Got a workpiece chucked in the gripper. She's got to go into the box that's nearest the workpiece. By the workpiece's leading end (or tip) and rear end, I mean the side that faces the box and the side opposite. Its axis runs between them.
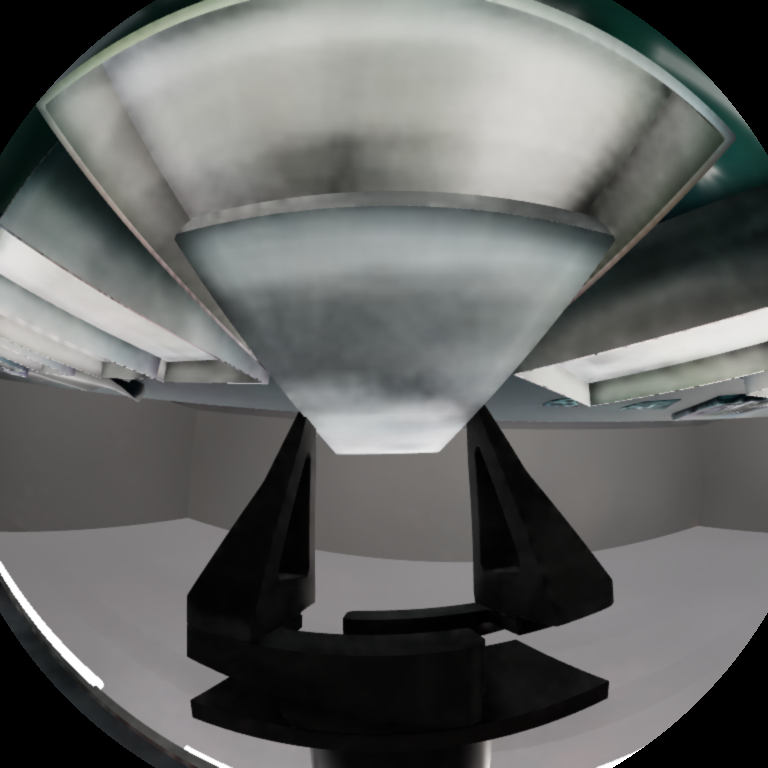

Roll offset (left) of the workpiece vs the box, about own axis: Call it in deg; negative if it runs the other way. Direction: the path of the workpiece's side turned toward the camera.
3

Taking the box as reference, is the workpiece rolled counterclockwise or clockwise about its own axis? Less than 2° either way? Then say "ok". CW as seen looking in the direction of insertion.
Counterclockwise

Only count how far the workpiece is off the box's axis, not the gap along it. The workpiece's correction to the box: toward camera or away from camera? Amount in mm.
Toward camera, 15.9 mm.

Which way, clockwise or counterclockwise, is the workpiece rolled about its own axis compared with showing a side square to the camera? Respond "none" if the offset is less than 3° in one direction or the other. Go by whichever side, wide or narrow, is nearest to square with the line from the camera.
none

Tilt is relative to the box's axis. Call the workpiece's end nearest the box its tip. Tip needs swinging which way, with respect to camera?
Toward the camera.

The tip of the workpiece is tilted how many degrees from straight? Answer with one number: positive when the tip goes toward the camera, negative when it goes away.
-8°

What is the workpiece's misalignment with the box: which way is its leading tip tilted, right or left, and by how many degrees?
Left, 5 degrees

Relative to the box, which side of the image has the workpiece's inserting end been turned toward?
Left
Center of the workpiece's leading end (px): [391, 401]
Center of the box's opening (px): [366, 319]
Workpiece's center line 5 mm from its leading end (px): [391, 415]
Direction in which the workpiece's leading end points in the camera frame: [-0.02, -0.92, 0.38]
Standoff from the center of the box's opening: 22.8 mm
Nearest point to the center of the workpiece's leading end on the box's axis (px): [360, 388]
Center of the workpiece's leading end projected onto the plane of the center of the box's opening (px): [395, 340]
